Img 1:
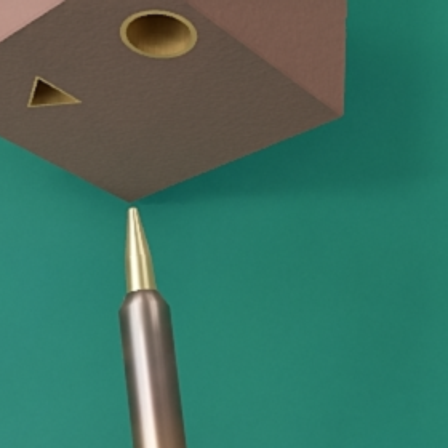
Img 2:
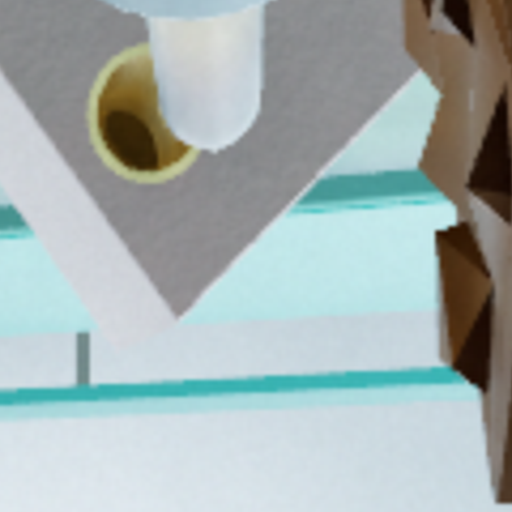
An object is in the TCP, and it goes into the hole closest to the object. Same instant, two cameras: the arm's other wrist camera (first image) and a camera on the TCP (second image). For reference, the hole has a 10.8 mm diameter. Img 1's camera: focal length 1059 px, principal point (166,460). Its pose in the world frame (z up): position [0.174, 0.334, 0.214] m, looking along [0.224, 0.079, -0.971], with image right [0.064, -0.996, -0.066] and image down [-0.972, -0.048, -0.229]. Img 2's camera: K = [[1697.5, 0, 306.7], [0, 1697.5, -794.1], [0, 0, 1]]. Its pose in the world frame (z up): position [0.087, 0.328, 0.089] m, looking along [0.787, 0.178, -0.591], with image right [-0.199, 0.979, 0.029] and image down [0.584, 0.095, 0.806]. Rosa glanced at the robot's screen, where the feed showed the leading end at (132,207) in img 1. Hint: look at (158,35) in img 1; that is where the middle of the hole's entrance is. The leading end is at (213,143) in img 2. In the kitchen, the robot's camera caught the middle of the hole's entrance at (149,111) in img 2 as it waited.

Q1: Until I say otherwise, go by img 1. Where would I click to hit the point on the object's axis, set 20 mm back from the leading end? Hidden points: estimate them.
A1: (146,334)
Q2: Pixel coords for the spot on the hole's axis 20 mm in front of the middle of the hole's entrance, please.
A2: (150,144)
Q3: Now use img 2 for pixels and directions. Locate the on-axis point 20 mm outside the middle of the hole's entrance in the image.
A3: (177,76)
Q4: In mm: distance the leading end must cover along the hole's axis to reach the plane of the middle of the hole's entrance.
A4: 34.7 mm
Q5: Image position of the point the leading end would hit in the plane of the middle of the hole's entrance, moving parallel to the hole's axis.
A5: (159,195)
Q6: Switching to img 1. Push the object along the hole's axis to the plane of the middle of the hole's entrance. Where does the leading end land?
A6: (147,5)
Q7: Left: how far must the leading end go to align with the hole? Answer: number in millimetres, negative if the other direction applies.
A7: -2.1
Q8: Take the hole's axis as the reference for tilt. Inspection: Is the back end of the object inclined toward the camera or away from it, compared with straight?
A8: The back end is inclined 3° away from the camera.
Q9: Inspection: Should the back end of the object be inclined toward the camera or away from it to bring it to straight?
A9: The back end should be inclined 3° toward the camera.
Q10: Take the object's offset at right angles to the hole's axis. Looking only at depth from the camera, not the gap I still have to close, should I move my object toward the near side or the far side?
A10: Toward the far side.
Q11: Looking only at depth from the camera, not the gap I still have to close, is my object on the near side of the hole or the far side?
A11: It's on the near side.
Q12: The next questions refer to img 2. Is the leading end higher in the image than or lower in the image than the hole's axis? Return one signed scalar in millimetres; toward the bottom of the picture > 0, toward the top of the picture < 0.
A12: 7.4
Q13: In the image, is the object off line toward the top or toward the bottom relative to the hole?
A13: Toward the bottom
